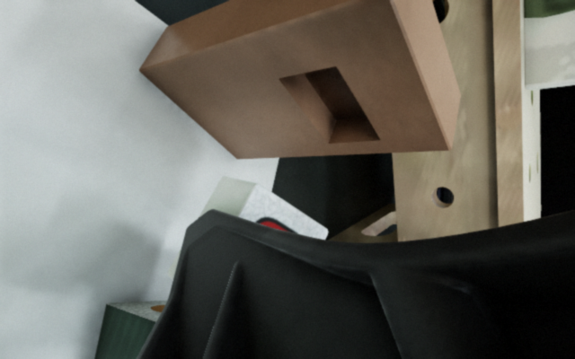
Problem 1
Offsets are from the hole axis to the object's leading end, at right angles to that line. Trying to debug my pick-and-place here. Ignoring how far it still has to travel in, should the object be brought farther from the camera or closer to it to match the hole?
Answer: Closer
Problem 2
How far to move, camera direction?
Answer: 10.5 mm toward the camera.
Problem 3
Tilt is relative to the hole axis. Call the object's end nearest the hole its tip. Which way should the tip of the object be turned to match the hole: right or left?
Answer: Left
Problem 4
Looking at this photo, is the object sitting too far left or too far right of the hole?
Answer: It's sitting too far left.
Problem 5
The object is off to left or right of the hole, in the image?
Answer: Left
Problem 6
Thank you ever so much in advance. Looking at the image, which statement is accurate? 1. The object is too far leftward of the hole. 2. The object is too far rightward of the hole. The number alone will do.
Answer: 1
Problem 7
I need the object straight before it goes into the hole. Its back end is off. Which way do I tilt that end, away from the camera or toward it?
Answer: Toward the camera.
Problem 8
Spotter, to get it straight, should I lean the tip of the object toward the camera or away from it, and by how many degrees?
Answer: Away from the camera, 12°
